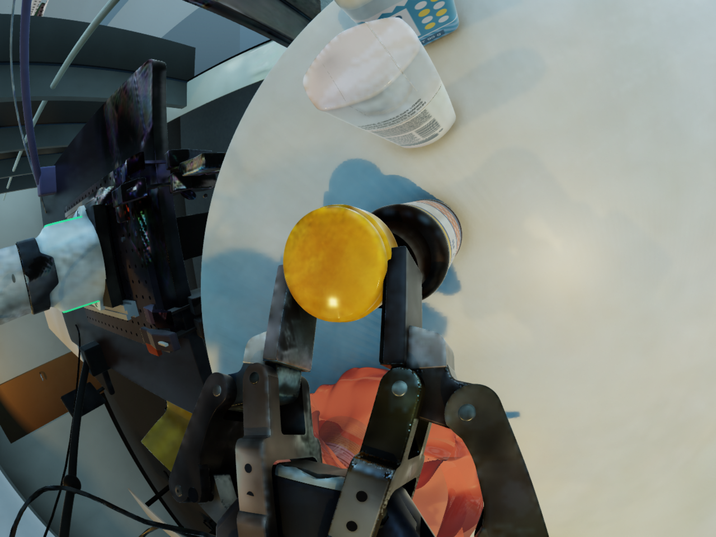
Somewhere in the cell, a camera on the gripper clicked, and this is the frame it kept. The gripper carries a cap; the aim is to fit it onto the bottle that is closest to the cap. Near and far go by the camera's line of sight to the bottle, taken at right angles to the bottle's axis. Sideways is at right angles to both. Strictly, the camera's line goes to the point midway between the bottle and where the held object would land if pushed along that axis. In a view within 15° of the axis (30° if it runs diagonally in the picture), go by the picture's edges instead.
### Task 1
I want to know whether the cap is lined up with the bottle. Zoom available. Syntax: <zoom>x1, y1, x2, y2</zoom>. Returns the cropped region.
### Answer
<zoom>270, 130, 500, 360</zoom>
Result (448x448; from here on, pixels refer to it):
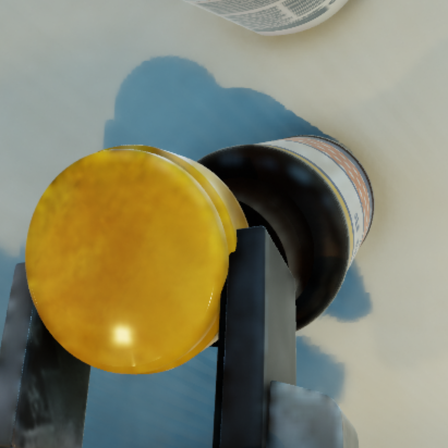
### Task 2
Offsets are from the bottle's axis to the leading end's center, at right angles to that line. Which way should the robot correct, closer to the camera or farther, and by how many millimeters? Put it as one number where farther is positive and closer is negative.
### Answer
-5 mm
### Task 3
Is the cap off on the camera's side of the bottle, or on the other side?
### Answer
the other side
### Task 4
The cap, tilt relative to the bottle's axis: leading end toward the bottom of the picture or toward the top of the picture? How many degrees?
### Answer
8° down
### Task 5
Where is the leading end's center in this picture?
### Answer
(152, 257)
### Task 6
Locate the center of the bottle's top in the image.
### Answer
(211, 272)
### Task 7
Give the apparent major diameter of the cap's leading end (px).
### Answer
208
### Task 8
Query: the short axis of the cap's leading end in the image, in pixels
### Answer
187
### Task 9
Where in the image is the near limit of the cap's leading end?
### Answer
(239, 204)
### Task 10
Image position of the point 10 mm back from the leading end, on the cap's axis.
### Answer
(127, 261)
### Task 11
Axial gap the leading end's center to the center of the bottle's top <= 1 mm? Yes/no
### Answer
No
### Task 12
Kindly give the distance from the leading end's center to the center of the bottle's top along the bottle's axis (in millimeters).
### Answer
8
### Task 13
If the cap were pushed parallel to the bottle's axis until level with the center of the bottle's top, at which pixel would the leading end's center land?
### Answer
(169, 248)
